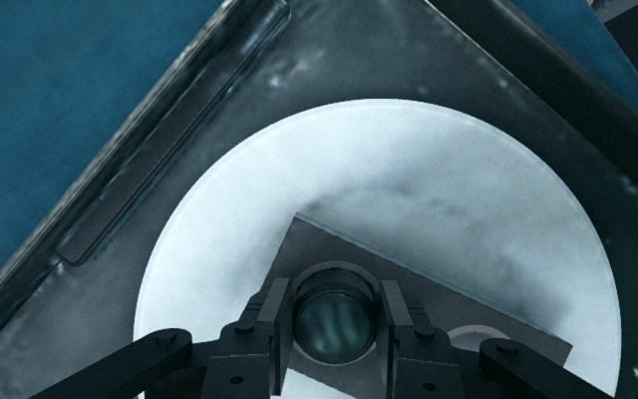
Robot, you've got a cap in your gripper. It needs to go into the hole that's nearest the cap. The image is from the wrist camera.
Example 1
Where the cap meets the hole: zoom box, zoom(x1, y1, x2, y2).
zoom(200, 199, 400, 399)
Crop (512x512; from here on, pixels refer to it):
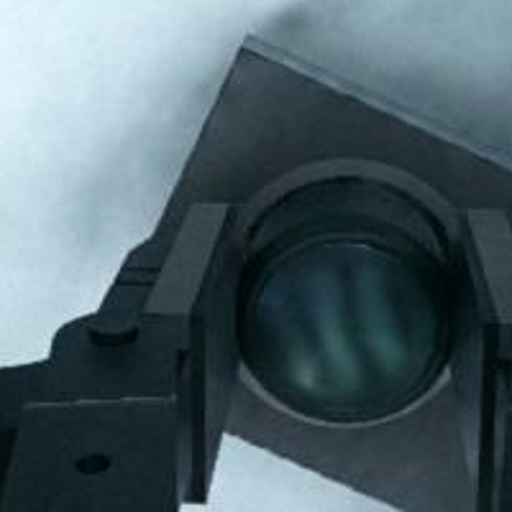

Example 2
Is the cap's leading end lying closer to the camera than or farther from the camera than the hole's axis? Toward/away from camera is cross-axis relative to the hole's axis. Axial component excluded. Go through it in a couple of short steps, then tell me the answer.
Leading end at (346, 278), hole at (347, 293)
Gap along the axis ≈ 3.5 mm
Pushed straight in, it lands at (344, 271)
Its miss has a component of 21.7 px closer to the camera
Scale that way ≈ 6.79 px/mm
Offset = 21.7 / 6.79 = 3.2 mm
Answer: closer

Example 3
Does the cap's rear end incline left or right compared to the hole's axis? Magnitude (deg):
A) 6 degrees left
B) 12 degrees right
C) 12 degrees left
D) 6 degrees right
A

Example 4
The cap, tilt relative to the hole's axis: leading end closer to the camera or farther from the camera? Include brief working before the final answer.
Leading end at (346, 278)
10 mm back along its center line: (345, 308)
If it were straight, that would be at (350, 298)
The difference has a component of 9.5 px farther from the camera
At about 7.39 px/mm, that's 9.5 / 7.39 = 1.3 mm
Its rear end leans asin(1.3 / 10) = 7° that way, so its leading end points closer to the camera
Answer: closer
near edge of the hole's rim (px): (321, 178)
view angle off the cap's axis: 24 degrees
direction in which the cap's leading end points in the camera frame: [0.05, -0.17, 0.98]
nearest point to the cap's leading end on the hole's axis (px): (348, 300)
